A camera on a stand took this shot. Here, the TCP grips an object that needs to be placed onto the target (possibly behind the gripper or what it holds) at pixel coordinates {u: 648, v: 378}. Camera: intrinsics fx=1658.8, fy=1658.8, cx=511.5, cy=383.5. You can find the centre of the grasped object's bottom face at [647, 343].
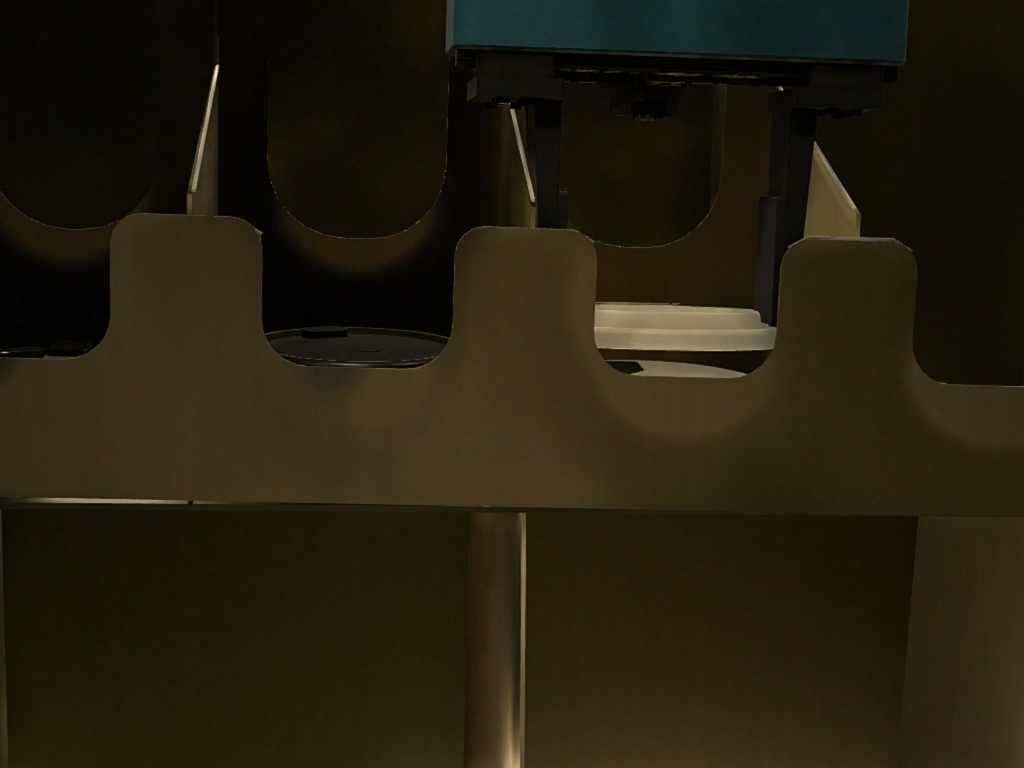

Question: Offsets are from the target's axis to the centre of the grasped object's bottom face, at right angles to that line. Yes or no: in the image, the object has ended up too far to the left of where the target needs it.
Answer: Yes
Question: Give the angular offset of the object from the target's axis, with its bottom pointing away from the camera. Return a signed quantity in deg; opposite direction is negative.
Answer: -6
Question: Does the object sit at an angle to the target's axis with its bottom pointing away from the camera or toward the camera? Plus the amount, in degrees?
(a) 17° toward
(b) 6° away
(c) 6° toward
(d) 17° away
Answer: c
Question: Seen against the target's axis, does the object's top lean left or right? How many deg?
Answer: left, 1°
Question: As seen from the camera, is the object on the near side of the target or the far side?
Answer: far
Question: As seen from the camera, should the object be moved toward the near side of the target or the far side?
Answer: near
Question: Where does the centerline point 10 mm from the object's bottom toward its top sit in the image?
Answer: [647, 313]
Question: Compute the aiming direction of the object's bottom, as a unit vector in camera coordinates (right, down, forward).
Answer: [-0.02, 1.00, 0.07]
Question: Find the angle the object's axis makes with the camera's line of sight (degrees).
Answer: 87°
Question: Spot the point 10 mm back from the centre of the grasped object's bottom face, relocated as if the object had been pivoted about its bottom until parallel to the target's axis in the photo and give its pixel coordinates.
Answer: [648, 314]
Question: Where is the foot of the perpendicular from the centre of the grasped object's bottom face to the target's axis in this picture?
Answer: [649, 344]
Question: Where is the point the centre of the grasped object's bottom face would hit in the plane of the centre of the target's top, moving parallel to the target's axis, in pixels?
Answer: [645, 377]
